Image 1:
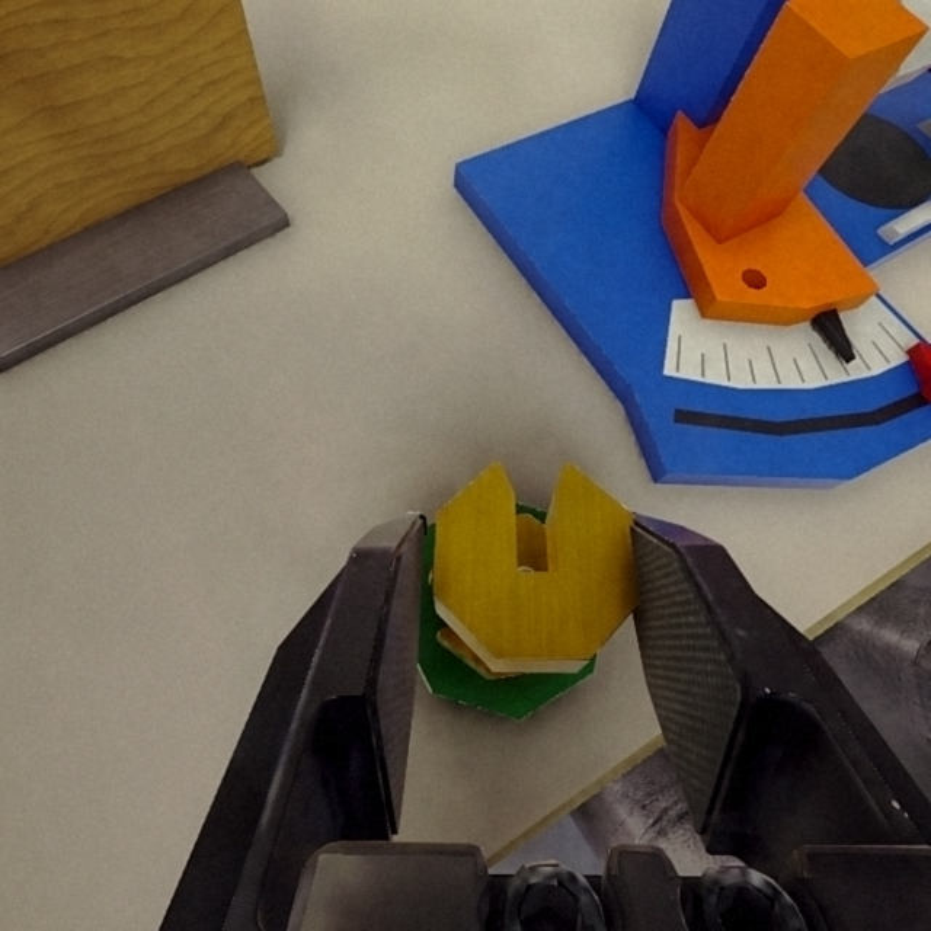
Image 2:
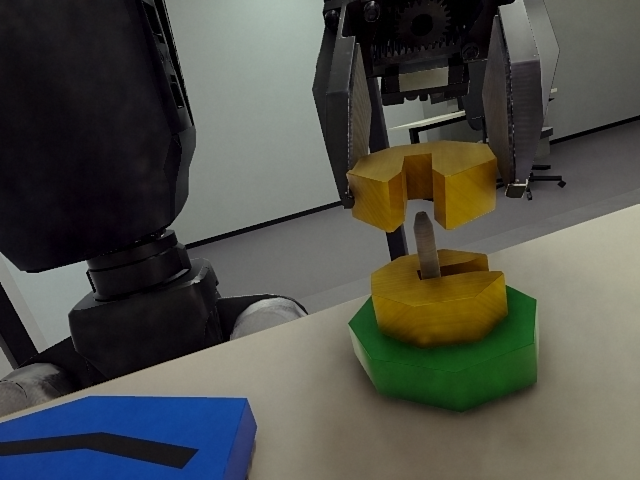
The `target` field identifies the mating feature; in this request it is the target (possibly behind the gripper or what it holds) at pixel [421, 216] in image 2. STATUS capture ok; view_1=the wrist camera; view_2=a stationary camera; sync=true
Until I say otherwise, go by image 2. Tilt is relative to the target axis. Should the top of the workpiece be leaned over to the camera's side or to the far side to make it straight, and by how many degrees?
To the far side, 8 degrees.

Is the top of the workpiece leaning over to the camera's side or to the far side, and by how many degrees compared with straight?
To the camera's side, 8 degrees.

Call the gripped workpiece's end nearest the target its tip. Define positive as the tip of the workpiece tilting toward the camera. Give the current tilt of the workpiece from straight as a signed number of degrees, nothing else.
-8

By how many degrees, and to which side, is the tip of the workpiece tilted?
5° to the left

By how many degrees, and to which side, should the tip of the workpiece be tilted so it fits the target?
5° to the right
